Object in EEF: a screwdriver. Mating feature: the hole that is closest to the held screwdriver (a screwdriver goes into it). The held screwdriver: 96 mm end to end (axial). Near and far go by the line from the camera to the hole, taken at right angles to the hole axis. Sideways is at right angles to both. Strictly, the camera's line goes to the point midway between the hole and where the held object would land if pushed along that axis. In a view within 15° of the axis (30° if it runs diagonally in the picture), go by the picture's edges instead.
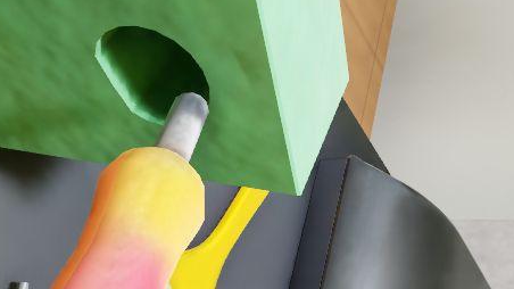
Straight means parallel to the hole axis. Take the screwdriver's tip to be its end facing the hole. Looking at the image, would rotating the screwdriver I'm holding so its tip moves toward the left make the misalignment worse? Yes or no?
Yes

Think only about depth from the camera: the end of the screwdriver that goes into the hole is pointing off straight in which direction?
Away from the camera

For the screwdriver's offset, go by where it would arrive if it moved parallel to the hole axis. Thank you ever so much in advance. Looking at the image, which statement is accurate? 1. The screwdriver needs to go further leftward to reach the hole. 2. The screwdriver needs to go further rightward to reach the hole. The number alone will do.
1

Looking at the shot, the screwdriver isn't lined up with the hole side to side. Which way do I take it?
Left
